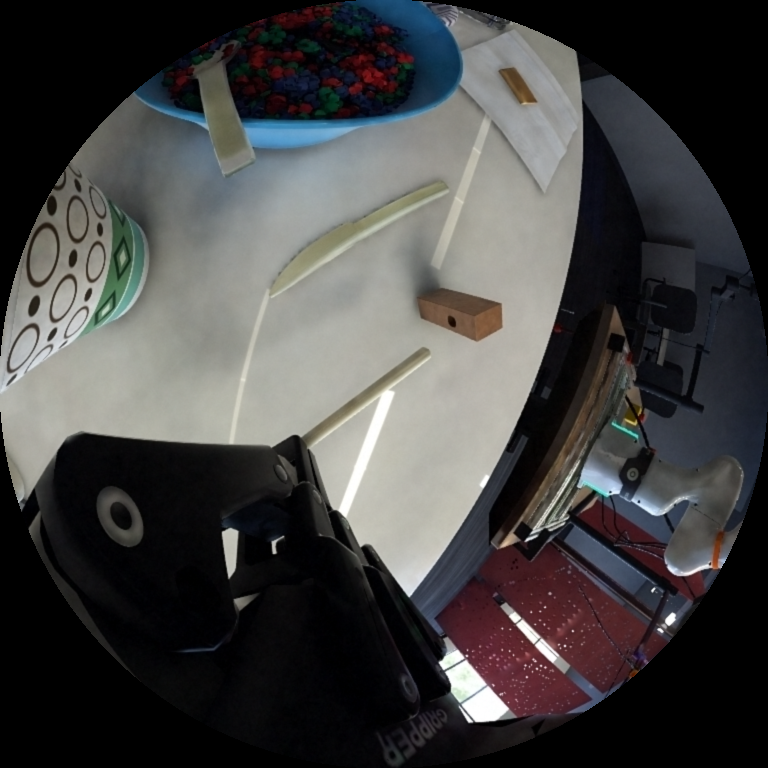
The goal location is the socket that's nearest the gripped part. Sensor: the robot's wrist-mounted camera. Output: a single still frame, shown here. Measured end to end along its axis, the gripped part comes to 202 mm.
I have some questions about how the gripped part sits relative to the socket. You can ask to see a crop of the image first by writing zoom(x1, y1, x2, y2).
zoom(380, 280, 510, 410)
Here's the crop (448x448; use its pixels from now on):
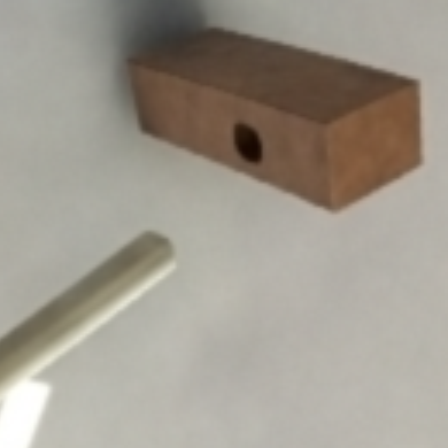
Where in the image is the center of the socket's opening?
(247, 143)
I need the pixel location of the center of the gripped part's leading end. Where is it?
(162, 246)
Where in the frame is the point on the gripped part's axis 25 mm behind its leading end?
(41, 339)
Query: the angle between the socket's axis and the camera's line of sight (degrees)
56°
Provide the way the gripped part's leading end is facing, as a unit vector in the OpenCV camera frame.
[0.75, -0.57, 0.32]
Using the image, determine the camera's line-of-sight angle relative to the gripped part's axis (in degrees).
60°
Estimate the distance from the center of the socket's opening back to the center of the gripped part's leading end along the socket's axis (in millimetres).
27 mm
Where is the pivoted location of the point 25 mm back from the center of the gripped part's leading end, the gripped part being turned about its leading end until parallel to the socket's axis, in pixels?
(24, 319)
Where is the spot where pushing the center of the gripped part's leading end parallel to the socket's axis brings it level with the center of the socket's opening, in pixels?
(290, 180)
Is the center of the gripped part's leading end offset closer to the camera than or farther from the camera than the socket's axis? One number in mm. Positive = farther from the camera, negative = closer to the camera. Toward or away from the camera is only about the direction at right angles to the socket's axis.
-7
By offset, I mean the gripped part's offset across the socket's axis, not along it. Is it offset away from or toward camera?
Toward
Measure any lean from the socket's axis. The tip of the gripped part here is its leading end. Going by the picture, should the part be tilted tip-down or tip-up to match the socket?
tip-down
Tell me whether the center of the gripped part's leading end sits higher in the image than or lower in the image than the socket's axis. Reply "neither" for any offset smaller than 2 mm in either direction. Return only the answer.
Lower
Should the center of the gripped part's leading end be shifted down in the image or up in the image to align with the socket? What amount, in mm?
Up, 9 mm
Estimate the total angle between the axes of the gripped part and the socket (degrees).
9°
